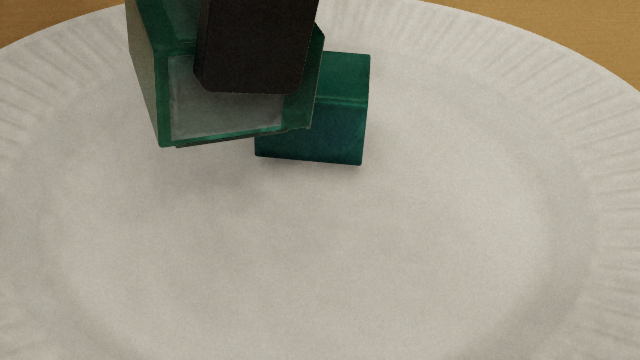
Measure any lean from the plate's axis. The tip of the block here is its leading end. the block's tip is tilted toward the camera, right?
no
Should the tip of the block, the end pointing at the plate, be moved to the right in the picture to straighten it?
Yes
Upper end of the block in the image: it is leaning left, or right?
right
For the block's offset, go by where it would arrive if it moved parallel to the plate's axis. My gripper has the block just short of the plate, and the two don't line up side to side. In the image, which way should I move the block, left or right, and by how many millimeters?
Right, 23 mm
